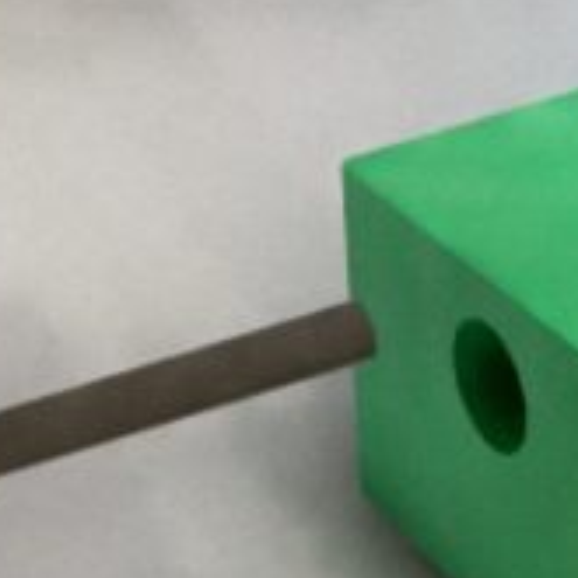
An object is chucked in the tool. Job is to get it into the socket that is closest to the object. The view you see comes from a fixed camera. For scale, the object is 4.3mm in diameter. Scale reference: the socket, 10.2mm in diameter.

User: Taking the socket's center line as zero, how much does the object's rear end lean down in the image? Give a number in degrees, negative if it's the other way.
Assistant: 0
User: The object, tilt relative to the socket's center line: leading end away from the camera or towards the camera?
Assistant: Towards
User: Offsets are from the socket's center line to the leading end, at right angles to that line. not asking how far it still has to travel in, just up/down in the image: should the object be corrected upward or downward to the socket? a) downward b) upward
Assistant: a
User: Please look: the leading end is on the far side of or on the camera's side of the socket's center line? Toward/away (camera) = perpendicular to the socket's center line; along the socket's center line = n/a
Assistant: Camera's side
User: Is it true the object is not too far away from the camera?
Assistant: Yes
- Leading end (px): (363, 329)
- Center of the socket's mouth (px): (489, 386)
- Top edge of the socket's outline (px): (467, 317)
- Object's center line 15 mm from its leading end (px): (160, 393)
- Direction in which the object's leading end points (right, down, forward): [0.95, -0.30, 0.12]
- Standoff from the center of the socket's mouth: 9.4 mm
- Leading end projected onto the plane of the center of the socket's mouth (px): (483, 291)
